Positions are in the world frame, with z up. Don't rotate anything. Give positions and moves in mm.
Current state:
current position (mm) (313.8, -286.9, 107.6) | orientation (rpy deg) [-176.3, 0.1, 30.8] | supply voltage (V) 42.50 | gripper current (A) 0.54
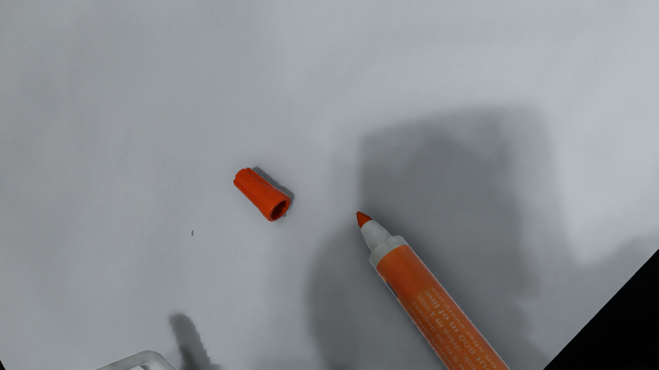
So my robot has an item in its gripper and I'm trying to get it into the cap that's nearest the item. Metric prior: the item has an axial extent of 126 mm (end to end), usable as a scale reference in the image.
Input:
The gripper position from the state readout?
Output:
(313.8, -286.9, 107.6)
